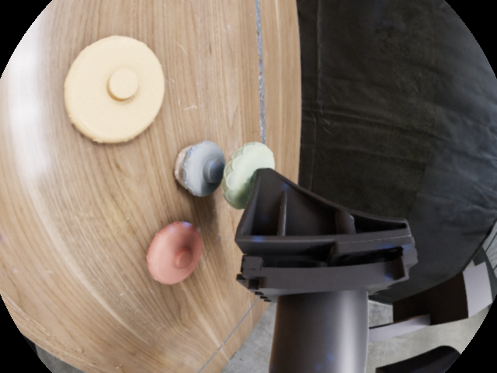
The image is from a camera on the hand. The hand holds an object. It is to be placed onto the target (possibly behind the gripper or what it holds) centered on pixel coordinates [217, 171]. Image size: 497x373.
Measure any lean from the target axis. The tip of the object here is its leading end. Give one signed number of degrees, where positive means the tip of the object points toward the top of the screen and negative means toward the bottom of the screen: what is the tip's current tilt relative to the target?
10

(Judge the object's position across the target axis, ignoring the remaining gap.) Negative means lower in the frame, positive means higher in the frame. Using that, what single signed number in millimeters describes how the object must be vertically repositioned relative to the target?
-2.9 mm

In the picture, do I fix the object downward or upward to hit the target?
Fix it downward in the picture.

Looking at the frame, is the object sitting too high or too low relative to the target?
Too high

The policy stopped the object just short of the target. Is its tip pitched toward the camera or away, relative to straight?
Its tip is pitched away from the camera.

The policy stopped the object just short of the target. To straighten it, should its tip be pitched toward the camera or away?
Its tip should be pitched toward the camera.

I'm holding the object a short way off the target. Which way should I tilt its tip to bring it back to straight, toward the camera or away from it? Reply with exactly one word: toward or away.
toward

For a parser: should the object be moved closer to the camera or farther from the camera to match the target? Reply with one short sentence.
It should be moved closer to the camera.

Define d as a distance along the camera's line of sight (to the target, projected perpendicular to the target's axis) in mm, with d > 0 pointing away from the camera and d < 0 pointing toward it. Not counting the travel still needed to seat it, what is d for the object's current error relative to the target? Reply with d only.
5.3
